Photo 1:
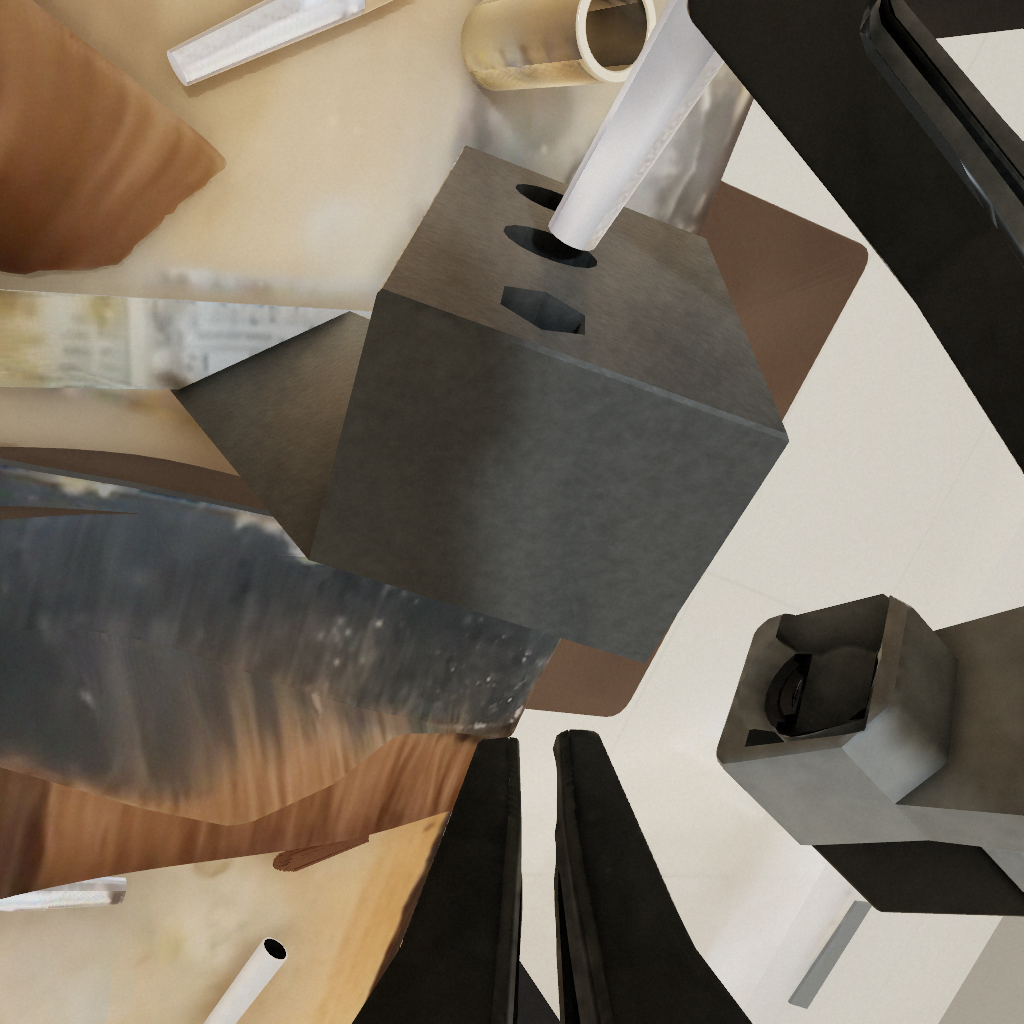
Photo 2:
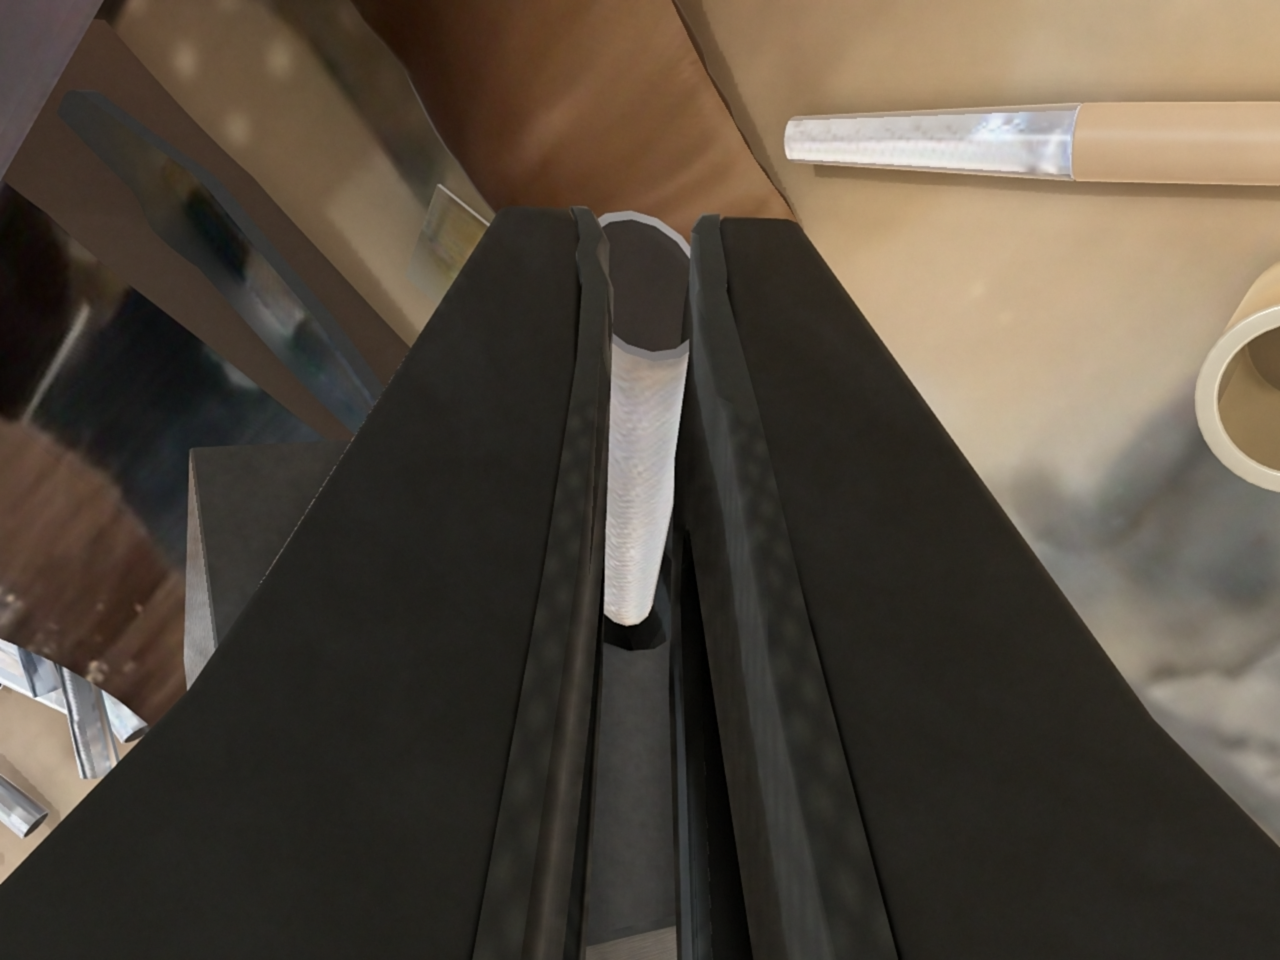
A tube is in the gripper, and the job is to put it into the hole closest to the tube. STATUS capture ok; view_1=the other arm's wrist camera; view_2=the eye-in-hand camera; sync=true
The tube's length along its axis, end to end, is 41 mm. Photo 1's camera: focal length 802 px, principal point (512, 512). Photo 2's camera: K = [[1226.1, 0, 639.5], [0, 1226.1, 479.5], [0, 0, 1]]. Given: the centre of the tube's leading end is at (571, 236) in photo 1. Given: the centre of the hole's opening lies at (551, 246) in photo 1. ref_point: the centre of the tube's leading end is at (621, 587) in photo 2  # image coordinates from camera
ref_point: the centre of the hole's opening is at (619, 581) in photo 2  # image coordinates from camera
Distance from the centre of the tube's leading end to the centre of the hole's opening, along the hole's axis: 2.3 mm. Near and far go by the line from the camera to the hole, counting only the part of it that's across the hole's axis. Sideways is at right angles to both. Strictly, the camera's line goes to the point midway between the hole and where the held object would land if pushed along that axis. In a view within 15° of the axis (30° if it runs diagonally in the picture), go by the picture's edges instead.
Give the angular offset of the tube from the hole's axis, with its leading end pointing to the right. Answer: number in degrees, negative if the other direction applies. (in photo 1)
-9
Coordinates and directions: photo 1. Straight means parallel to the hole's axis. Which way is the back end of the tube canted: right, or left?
It's canted right.
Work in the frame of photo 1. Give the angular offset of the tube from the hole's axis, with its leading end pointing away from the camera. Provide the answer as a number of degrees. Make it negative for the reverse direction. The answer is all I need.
17
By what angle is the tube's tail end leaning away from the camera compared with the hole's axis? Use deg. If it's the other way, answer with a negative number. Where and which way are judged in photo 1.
-17
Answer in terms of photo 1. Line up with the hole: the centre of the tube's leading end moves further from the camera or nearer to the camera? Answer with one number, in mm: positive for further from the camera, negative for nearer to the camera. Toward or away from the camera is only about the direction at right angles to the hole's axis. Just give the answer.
0.9
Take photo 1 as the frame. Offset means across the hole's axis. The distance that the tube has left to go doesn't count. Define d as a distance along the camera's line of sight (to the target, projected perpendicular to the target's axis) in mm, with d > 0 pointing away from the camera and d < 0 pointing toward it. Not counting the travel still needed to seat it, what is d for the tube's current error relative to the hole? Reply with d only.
-0.9
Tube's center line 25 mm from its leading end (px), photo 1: (689, 43)
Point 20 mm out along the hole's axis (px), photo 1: (615, 75)
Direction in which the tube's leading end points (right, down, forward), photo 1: [-0.41, 0.50, 0.76]
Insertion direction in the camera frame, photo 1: [-0.33, 0.76, 0.56]
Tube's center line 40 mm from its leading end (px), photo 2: (640, 295)
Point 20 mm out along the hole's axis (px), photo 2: (703, 425)
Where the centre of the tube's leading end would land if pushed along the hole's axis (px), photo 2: (613, 602)
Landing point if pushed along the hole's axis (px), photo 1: (564, 254)
